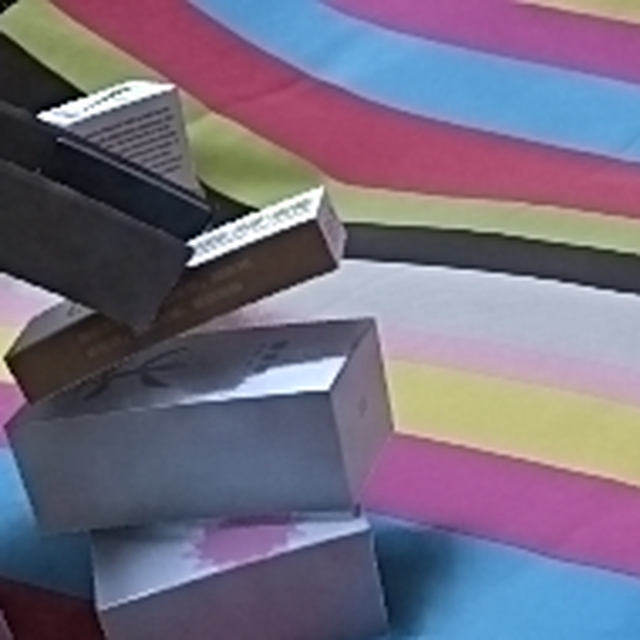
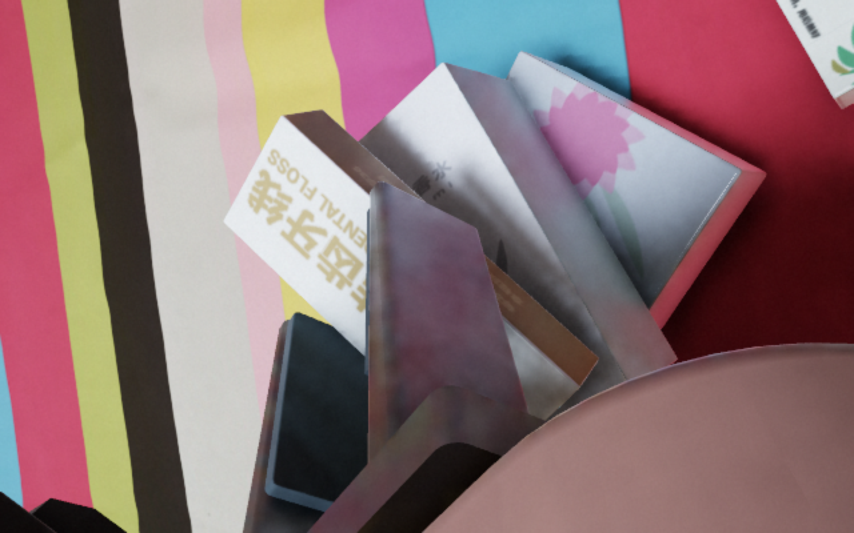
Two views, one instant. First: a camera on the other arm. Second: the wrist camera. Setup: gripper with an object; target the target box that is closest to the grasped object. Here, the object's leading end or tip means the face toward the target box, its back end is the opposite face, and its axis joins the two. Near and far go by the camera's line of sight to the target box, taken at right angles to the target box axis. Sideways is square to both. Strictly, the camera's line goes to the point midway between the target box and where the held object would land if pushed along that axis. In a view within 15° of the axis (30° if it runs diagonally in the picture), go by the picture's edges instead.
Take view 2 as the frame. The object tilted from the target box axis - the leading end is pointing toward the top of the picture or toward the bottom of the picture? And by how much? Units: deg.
up, 12.6°
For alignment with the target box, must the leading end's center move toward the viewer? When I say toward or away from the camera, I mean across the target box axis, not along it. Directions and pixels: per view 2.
yes
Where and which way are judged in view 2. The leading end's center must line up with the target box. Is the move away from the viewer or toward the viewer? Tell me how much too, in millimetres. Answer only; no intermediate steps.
toward, 5 mm
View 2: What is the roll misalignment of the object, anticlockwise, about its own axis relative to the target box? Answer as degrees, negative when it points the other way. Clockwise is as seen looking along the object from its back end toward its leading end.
14.4
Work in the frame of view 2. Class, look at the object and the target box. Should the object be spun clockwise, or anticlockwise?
clockwise
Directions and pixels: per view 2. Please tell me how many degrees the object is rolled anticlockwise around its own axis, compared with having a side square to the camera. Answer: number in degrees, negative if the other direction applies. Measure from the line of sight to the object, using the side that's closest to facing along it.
16.9
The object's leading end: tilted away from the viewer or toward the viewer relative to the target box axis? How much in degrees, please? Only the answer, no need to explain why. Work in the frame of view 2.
away, 5.5°
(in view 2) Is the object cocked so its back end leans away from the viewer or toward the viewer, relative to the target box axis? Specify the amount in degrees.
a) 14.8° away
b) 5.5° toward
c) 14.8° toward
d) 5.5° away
b
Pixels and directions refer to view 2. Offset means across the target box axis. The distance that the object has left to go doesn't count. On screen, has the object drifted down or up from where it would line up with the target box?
Down
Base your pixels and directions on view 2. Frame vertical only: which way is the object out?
Toward the bottom
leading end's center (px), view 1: [187, 315]
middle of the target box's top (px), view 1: [187, 365]
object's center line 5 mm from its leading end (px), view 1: [179, 299]
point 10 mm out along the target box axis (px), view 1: [178, 330]
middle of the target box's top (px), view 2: [463, 263]
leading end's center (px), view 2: [417, 276]
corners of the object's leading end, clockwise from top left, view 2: [321, 107], [600, 357], [512, 443], [264, 208]
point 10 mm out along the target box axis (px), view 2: [439, 266]
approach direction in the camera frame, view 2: [0.56, -0.08, 0.82]
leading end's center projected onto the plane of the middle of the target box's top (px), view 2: [446, 272]
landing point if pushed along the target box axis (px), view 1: [196, 356]
